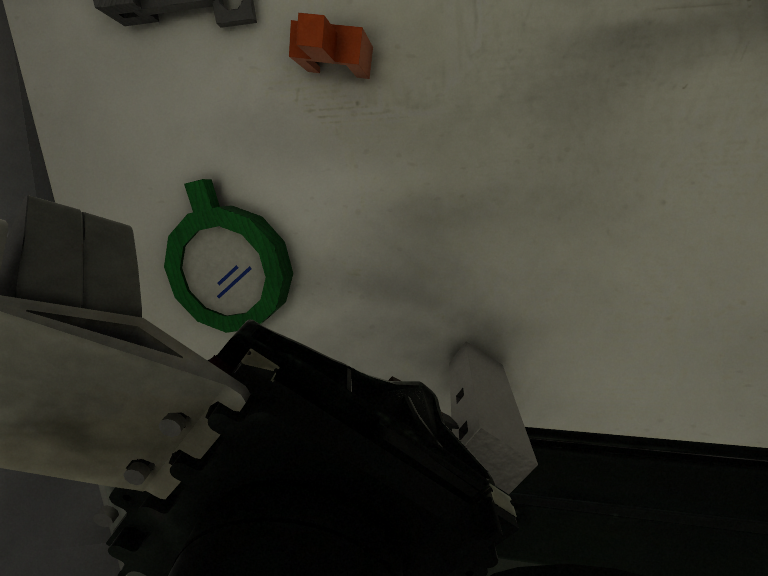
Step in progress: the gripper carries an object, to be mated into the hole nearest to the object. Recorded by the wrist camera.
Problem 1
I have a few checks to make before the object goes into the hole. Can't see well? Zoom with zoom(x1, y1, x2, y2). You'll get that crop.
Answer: zoom(400, 380, 500, 480)
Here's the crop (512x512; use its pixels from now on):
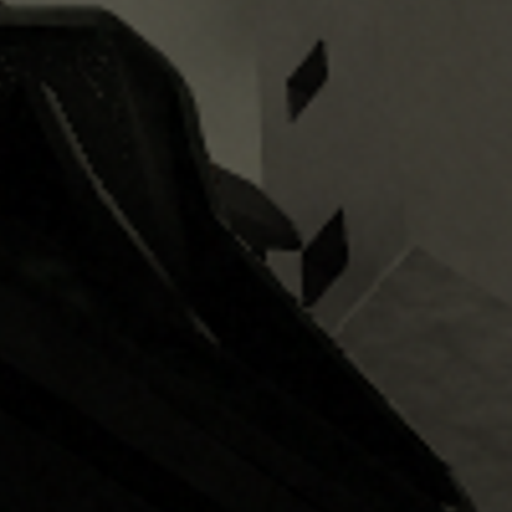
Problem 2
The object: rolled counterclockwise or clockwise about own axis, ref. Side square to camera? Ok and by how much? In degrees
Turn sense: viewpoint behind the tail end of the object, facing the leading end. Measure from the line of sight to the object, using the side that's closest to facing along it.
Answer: Hard to tell from this view: probably between 63.0 deg clockwise and 21.0 deg clockwise. I'd look again from closer, or from another side.
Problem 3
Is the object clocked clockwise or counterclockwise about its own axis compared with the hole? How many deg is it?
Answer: Unclear from this view: somewhere between 32.0 deg clockwise and 10.0 deg counterclockwise. A closer look or another angle would help.
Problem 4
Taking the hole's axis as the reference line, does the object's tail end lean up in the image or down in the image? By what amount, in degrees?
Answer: 5.0 deg down
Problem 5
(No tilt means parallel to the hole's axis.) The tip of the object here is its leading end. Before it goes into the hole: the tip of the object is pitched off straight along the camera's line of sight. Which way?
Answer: Away from the lens
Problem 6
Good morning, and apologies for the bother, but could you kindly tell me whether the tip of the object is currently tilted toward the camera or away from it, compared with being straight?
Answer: Away
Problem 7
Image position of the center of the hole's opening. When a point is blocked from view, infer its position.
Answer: [323, 259]
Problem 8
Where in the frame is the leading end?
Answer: [295, 237]
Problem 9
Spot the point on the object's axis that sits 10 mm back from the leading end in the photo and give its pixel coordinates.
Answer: [235, 207]
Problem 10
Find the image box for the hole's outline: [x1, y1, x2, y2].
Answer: [299, 204, 349, 316]
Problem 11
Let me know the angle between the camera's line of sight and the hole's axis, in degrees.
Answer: 68.3
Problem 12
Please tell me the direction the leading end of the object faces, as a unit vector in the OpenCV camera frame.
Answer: [0.77, 0.49, 0.40]
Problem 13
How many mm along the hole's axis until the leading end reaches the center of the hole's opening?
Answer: 3 mm
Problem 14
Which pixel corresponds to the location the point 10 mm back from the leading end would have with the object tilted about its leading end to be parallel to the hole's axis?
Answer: [223, 190]
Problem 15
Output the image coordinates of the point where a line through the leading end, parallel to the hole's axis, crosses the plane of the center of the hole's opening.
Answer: [317, 251]
